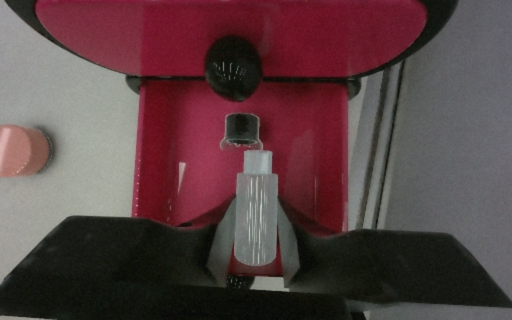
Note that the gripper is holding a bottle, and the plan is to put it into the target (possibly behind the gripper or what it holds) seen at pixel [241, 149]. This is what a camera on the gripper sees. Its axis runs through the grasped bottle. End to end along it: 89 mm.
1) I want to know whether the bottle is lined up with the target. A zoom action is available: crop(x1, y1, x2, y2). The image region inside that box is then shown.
crop(200, 130, 320, 250)
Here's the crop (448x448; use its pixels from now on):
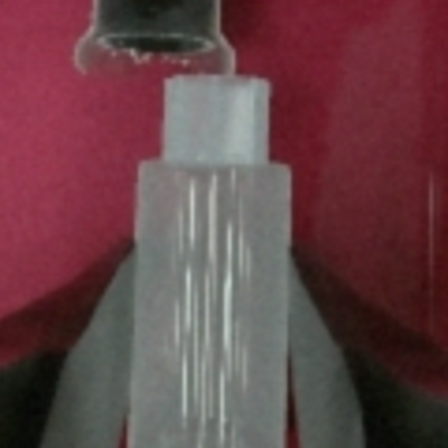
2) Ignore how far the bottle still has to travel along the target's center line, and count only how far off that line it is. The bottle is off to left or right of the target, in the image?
Right
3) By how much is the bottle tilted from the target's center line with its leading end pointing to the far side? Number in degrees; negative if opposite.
-0.4
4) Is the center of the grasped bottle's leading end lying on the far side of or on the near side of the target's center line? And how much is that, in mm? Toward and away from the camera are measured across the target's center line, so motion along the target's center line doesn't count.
Hard to tell from this view: probably between 23.0 mm to the near side and 6.0 mm to the far side. A closer look or another angle would help.
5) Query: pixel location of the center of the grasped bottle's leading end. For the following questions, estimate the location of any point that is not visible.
[217, 80]
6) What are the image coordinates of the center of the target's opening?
[155, 71]
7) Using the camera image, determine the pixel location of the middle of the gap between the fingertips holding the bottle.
[212, 232]
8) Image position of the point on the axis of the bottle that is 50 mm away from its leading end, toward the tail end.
[210, 293]
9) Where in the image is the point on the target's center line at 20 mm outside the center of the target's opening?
[152, 154]
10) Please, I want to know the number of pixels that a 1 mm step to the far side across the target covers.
0.5
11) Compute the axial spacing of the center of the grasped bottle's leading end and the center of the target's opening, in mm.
2.1 mm
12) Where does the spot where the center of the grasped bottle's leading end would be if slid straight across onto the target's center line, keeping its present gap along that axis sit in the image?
[155, 79]
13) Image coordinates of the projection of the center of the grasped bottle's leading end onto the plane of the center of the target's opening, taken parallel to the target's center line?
[217, 71]
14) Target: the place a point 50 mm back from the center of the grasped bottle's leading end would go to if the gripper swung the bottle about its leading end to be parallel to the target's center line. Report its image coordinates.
[211, 293]
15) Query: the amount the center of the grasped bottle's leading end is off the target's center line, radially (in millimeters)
15.1 mm
